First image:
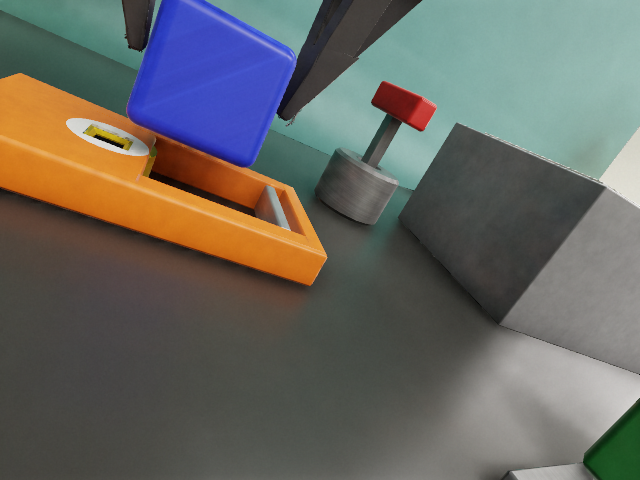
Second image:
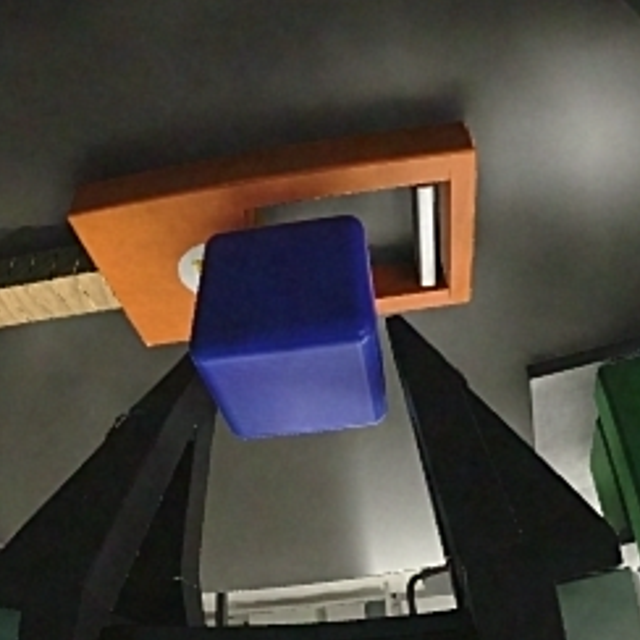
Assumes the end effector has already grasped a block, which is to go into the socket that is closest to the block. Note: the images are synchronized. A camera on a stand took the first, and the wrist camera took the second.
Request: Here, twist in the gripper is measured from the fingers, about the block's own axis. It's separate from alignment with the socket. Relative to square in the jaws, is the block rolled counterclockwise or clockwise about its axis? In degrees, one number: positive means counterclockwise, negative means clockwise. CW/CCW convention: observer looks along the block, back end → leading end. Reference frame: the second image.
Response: -1

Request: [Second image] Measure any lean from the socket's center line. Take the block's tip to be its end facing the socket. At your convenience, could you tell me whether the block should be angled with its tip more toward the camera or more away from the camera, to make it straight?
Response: Toward

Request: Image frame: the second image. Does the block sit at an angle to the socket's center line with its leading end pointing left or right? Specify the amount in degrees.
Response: right, 1°

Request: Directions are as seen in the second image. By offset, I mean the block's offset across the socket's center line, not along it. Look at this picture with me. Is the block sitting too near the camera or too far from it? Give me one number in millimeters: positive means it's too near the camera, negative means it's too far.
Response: +3 mm

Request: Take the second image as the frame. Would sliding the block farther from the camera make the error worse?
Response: No

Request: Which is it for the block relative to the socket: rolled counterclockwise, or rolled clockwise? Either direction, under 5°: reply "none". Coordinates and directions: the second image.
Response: none
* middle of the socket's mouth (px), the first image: [226, 183]
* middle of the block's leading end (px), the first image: [190, 138]
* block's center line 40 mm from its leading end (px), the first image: [233, 24]
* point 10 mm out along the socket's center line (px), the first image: [237, 158]
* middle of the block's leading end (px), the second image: [294, 272]
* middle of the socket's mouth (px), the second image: [355, 252]
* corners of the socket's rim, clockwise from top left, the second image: [242, 210], [449, 180], [449, 288], [277, 312]
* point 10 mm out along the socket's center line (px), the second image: [358, 278]
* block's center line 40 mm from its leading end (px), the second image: [295, 393]
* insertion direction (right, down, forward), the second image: [-0.08, -0.78, 0.62]
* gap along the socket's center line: 9 mm
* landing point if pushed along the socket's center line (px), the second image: [294, 249]
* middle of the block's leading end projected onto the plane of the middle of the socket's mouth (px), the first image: [181, 160]

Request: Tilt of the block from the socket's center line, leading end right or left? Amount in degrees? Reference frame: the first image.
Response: right, 1°
